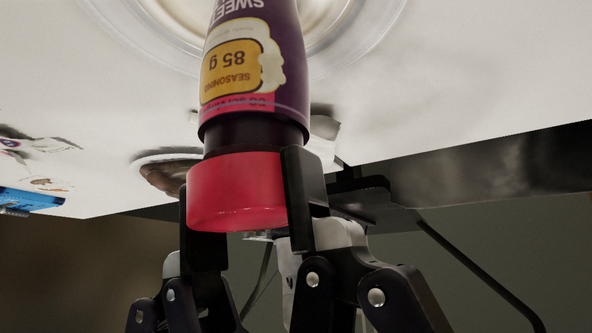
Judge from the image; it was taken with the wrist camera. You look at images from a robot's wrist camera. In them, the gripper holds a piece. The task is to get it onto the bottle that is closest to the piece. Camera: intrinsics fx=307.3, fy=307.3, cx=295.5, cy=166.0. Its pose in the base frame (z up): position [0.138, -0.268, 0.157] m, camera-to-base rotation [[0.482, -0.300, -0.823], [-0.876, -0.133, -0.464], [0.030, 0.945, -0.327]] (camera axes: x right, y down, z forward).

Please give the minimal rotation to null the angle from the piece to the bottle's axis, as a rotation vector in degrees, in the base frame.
[-4, -2, 0]
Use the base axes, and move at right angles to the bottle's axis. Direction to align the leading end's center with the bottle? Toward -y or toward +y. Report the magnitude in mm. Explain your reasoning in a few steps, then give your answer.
Move to the right ≈ 2.1 mm, along [0.36, -0.93, 0.00]
Move away from the viewer ≈ -0.3 mm, along [-0.93, -0.36, 0.00]
y: 2.1 × -0.93 + -0.3 × -0.36 = -1.8 mm
Answer: 1.8 mm -y
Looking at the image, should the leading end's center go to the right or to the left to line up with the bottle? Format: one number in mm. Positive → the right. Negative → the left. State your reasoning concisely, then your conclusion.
Leading end at (249, 174), bottle at (254, 163)
Gap along the axis ≈ 4.7 mm
Pushed straight on, it lands at (249, 163)
Its miss has a component of 5.1 px to the left
Scale that way ≈ 2.39 px/mm
Offset = 5.1 / 2.39 = 2.1 mm
Answer: 2.1
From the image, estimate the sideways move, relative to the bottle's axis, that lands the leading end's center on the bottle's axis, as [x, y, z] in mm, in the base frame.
[1.0, -1.9, 0.0]
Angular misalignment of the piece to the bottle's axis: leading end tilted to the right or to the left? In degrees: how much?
5 degrees left
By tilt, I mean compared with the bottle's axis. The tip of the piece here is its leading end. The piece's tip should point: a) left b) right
b
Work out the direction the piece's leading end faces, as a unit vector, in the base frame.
[-0.04, 0.08, -1.00]
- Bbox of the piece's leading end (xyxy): [186, 151, 307, 190]
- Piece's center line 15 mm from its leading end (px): (251, 209)
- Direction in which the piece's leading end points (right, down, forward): [-0.12, -0.94, 0.32]
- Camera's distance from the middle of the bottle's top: 13.1 cm
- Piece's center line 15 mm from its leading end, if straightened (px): (248, 209)
